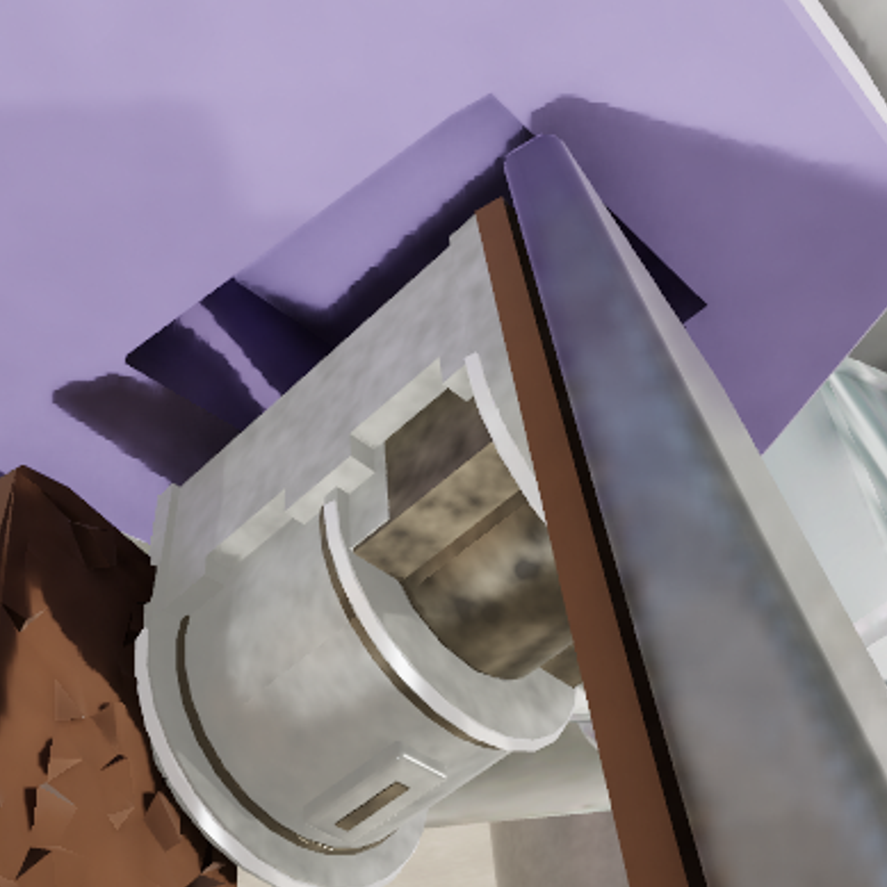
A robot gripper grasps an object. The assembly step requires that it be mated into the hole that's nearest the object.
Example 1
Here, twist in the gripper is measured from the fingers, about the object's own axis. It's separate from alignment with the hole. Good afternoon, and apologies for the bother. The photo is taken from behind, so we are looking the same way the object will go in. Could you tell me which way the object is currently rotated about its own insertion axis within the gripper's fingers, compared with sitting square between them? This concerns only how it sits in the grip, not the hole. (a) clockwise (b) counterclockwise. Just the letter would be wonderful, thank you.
b
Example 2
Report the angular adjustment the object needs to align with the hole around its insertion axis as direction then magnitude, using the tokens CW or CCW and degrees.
CW 4
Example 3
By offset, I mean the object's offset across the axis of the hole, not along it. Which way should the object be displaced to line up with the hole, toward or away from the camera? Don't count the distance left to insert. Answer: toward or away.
toward
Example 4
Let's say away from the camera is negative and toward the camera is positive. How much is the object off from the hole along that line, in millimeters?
-8 mm
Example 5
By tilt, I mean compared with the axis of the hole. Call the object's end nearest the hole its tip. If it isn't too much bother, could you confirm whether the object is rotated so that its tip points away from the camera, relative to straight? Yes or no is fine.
Yes
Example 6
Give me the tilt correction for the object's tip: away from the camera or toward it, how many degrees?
Toward the camera, 11°
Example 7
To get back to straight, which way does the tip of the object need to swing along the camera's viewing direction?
Toward the camera
